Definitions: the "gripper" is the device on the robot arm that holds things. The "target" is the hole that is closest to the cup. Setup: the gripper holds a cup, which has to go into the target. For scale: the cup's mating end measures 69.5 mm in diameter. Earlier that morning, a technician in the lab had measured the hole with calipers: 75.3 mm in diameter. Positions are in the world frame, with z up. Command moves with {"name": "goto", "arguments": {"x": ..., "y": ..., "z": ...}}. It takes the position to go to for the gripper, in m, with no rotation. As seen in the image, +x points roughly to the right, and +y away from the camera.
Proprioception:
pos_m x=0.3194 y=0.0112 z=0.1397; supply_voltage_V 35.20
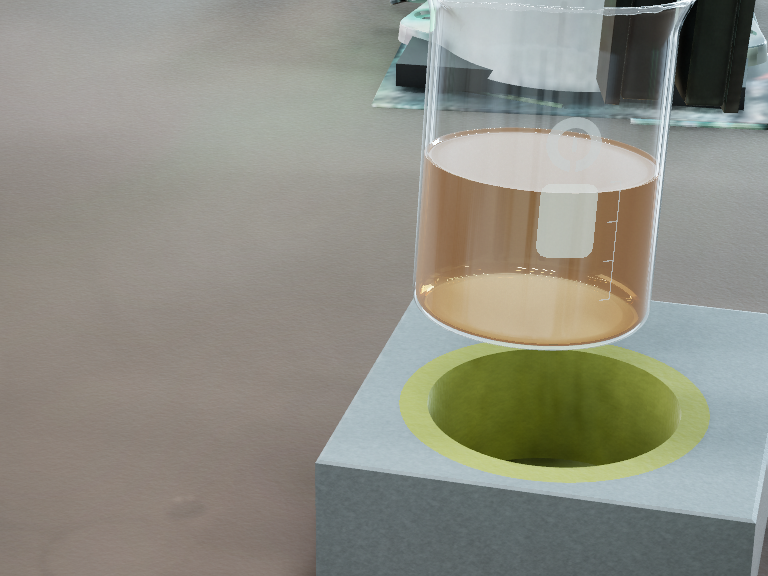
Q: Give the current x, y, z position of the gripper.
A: x=0.3194 y=0.0112 z=0.1397
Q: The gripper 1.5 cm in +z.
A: {"name": "goto", "arguments": {"x": 0.3194, "y": 0.0112, "z": 0.1547}}
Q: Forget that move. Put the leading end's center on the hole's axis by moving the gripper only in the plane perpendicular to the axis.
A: {"name": "goto", "arguments": {"x": 0.3274, "y": 0.0079, "z": 0.1397}}
